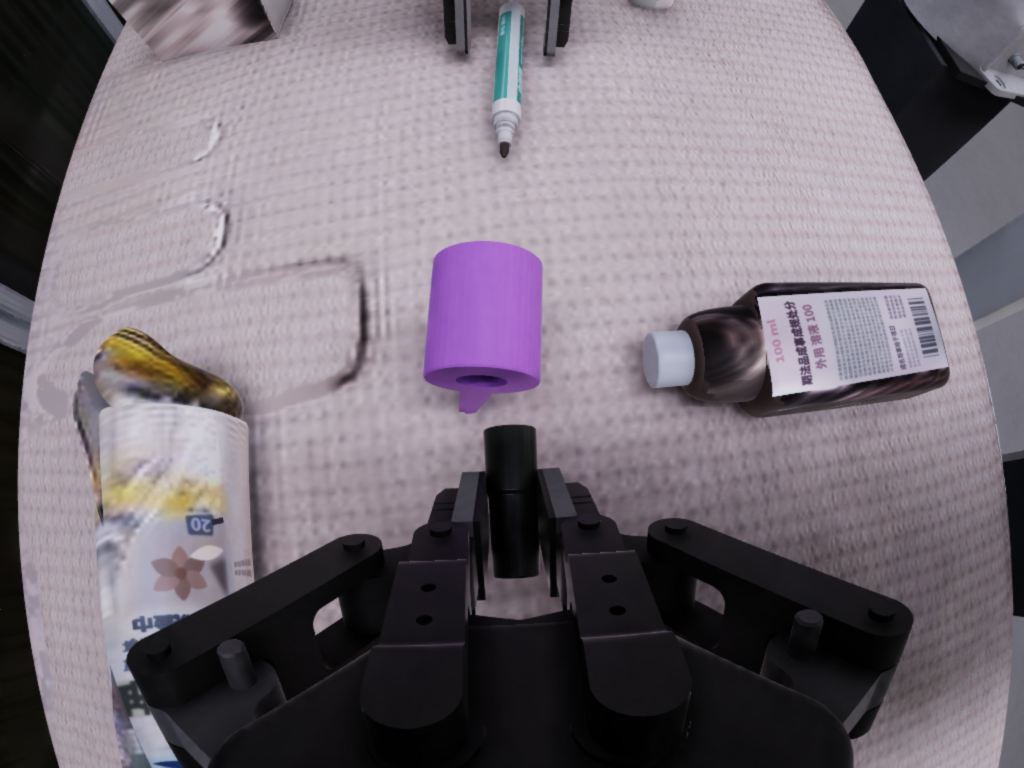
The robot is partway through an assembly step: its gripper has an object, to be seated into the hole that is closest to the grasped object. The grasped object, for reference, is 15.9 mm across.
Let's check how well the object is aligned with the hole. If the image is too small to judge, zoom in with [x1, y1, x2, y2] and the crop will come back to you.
[320, 330, 650, 660]
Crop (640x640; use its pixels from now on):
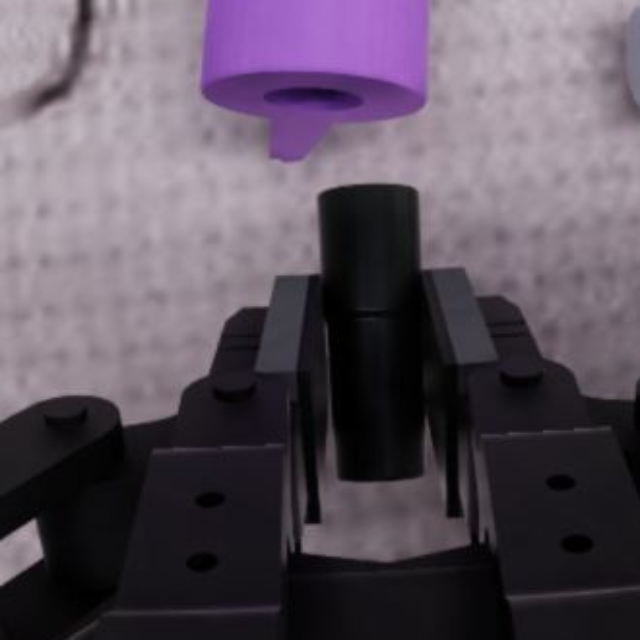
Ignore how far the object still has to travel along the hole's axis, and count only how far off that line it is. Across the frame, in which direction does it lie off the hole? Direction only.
right
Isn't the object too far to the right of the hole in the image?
Yes
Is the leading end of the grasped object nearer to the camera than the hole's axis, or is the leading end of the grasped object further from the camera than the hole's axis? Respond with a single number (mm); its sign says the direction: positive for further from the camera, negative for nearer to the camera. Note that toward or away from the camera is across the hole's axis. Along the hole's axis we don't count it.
-7
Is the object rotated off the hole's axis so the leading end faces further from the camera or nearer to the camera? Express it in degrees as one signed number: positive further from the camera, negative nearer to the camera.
3
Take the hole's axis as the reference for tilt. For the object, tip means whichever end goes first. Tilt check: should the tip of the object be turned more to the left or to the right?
right
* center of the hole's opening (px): [313, 99]
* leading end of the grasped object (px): [367, 193]
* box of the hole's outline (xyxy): [263, 87, 363, 110]
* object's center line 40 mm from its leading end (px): [380, 453]
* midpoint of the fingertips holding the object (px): [374, 348]
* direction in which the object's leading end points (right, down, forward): [-0.05, -0.96, 0.28]
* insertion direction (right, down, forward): [0.04, -0.97, 0.22]
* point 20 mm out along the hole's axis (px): [307, 220]
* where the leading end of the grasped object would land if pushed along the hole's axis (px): [371, 91]
